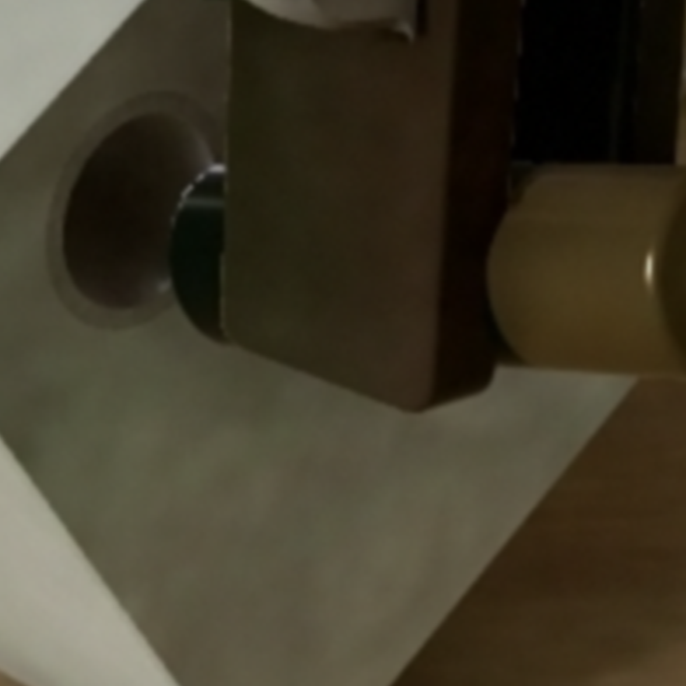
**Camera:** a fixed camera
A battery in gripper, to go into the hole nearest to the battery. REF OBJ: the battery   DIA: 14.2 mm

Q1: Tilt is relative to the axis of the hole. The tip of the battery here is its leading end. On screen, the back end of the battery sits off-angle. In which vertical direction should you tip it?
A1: Down
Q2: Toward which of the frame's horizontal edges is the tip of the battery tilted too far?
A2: Toward the bottom edge
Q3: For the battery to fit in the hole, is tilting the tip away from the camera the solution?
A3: No
